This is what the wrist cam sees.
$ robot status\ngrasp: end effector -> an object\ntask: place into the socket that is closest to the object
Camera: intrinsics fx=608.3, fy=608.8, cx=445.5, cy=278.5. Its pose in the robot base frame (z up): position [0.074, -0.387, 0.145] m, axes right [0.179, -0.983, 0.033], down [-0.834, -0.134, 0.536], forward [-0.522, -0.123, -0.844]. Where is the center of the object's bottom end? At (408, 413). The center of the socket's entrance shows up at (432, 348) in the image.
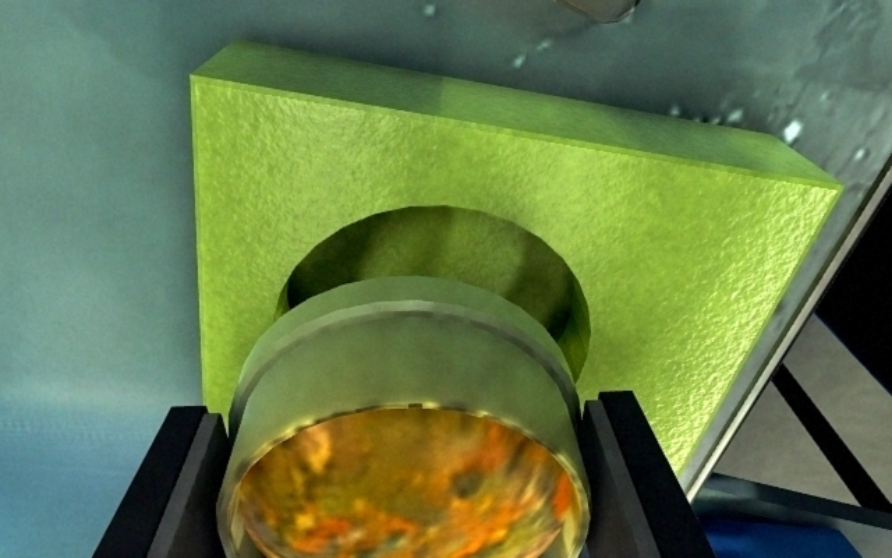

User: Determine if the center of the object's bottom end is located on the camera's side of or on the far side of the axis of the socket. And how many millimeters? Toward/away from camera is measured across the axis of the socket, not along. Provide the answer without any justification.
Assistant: Far side, 7 mm

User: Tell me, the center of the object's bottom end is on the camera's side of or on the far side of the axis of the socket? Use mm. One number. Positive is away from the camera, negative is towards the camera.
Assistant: 7

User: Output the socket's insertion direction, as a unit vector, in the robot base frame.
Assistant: [0.00, 0.00, -1.00]

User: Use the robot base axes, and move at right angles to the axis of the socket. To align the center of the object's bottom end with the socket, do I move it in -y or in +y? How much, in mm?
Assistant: -y, 4 mm

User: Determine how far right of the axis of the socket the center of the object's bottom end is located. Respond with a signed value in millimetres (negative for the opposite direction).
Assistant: -6

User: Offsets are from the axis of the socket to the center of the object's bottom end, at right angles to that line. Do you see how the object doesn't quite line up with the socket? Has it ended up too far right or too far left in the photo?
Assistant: It's ended up too far left.

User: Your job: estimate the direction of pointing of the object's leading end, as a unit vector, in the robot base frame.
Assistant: [0.00, 0.02, -1.00]

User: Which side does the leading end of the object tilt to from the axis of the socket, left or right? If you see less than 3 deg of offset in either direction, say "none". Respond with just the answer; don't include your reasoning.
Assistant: none
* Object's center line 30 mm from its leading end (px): (407, 532)
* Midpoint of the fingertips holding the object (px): (407, 452)
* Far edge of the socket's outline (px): (431, 457)
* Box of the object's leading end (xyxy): [238, 273, 572, 517]
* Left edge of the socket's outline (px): (273, 349)
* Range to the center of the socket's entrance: 14.5 cm
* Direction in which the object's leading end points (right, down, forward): [-0.05, -0.53, 0.84]
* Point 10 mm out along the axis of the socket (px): (433, 377)
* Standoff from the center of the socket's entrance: 14 mm
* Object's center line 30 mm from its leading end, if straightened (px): (404, 532)
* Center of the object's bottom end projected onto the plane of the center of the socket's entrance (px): (409, 372)
